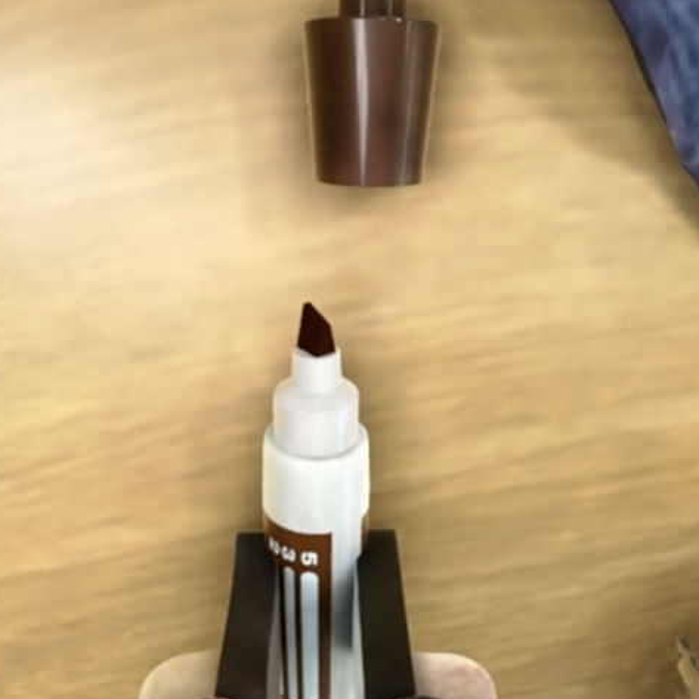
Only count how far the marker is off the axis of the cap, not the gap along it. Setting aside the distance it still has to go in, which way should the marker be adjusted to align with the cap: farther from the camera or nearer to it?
Farther
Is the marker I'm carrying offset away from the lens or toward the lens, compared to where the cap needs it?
It's offset toward the lens.
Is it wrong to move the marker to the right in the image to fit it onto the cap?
No
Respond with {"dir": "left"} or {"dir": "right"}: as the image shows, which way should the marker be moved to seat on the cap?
{"dir": "right"}
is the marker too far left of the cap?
yes
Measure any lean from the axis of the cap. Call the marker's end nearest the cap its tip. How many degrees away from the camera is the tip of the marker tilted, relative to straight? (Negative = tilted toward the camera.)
-5°
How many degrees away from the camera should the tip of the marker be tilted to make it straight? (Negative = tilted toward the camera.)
5°
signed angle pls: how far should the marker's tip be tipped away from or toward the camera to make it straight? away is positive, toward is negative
+5°
